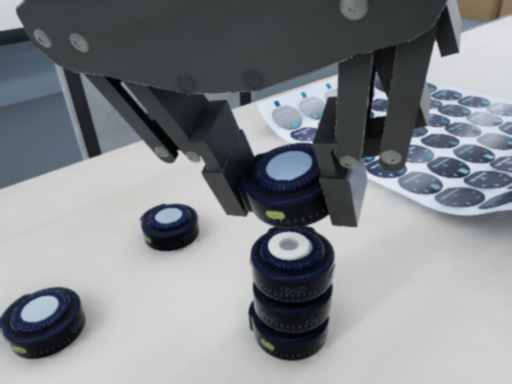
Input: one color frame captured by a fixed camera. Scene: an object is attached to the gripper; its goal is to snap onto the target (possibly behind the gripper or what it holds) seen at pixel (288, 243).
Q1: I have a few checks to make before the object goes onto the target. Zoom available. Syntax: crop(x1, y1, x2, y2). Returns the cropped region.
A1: crop(200, 120, 360, 280)
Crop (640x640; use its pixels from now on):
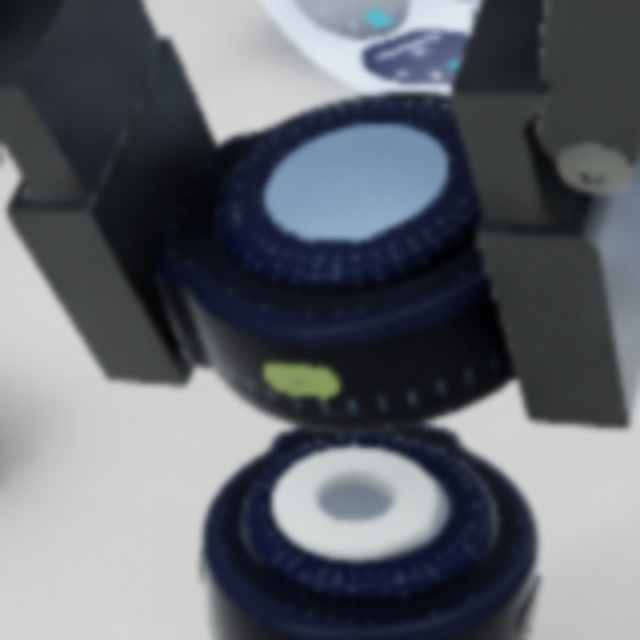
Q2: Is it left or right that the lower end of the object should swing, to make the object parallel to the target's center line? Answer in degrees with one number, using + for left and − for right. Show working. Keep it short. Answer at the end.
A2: Lower end at (375, 300)
10 mm back along its center line: (349, 201)
If it were straight, that would be at (374, 188)
The difference has a component of 24.7 px left
At about 13.32 px/mm, that's 24.7 / 13.32 = 1.9 mm
Its rear end leans asin(1.9 / 10) = 11° that way, so its lower end points right
Answer: 11
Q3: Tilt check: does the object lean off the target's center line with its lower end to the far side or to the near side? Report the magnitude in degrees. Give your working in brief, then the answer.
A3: If it were straight, the object would be seen about 58° from end-on
It's seen about 50° from end-on
Its rear end leans 58 - 50 = 8° to the near side, so its lower end points to the far side
Answer: 8° to the far side
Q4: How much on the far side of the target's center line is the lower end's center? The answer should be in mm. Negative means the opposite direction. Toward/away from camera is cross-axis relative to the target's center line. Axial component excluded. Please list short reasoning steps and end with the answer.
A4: Lower end at (375, 300), target at (354, 494)
Gap along the axis ≈ 20.4 mm
Pushed straight on, it lands at (377, 504)
Its miss has a component of 10.4 px to the near side
Scale that way ≈ 7.39 px/mm
Offset = 10.4 / 7.39 = 1.4 mm
Answer: -1.4
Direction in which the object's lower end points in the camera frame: [0.25, 0.75, 0.62]
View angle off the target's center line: 51°
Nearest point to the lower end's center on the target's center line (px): (351, 291)
